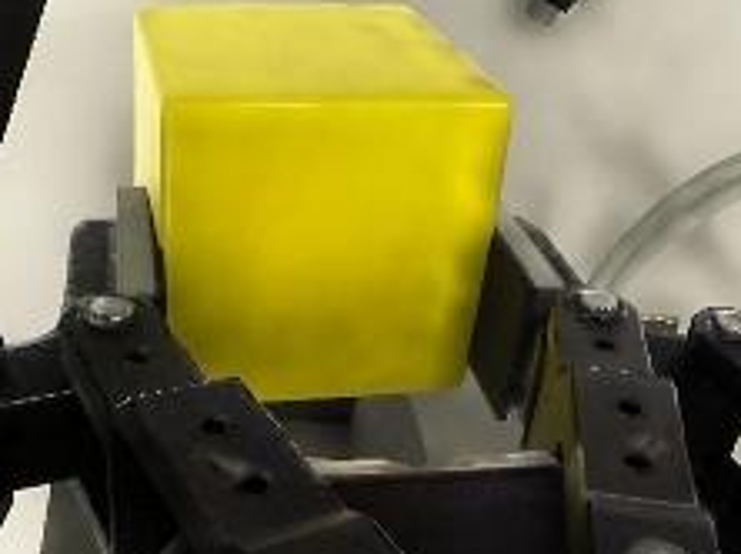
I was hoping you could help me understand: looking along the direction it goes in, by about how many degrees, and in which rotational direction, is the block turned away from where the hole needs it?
6° counterclockwise

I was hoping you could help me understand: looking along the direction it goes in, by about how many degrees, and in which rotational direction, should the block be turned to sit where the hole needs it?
6° clockwise

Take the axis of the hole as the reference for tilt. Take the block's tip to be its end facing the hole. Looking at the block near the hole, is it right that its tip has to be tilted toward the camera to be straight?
Yes

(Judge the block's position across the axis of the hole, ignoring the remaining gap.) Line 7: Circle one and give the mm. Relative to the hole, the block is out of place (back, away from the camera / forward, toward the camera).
Forward, toward the camera, 3.5 mm

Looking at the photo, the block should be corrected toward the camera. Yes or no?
No

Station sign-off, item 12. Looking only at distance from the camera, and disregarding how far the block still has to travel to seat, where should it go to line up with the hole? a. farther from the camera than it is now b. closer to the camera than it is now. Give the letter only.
a

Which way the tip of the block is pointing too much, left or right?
It points too much to the right.

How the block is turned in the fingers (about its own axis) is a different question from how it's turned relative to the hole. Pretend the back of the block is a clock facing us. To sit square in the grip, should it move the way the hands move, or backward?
It should move the way the hands move, 3°.

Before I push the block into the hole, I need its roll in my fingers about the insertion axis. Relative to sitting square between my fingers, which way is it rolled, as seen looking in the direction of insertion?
Counterclockwise
